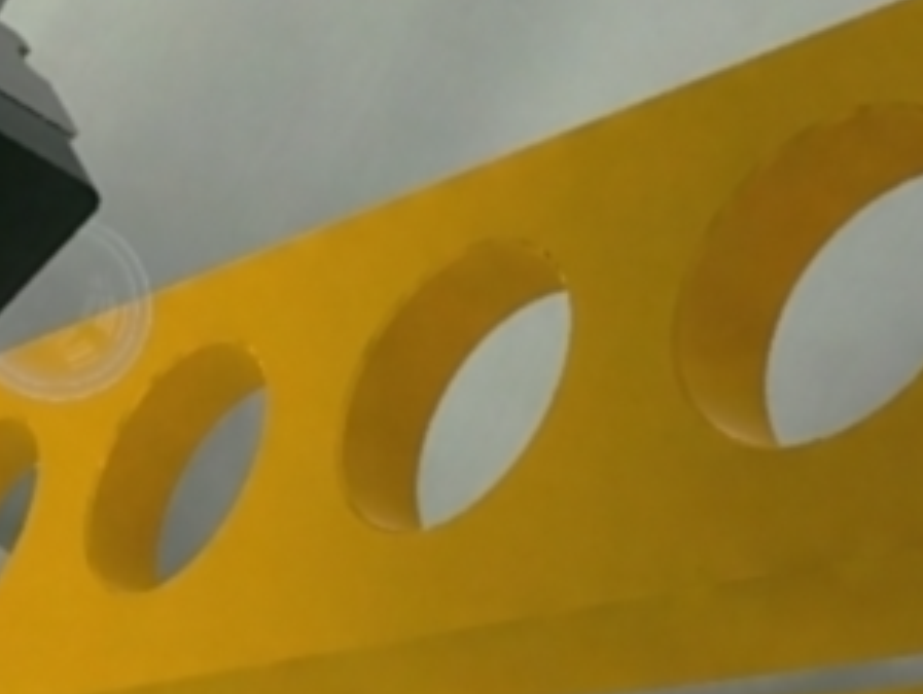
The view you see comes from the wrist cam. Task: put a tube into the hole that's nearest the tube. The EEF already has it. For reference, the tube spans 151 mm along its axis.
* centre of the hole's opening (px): (172, 463)
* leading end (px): (120, 342)
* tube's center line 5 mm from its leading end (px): (75, 316)
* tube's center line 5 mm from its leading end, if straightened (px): (69, 312)
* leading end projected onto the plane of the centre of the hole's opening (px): (221, 399)
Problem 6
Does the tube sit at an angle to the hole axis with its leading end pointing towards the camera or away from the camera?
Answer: away
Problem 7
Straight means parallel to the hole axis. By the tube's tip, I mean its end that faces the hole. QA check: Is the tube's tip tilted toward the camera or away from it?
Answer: The tip is tilted 12° away from the camera.
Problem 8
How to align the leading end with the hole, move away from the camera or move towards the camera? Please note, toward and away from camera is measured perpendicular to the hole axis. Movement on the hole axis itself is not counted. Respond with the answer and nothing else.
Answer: away
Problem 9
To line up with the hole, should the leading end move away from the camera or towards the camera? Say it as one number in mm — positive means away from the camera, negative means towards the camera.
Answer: 1.9
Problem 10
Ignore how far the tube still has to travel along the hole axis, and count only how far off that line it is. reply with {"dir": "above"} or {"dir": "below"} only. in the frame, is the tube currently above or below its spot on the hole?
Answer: {"dir": "above"}
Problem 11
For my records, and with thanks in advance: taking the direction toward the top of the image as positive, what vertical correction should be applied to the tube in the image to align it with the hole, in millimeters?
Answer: -6.5 mm
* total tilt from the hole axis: 12 degrees
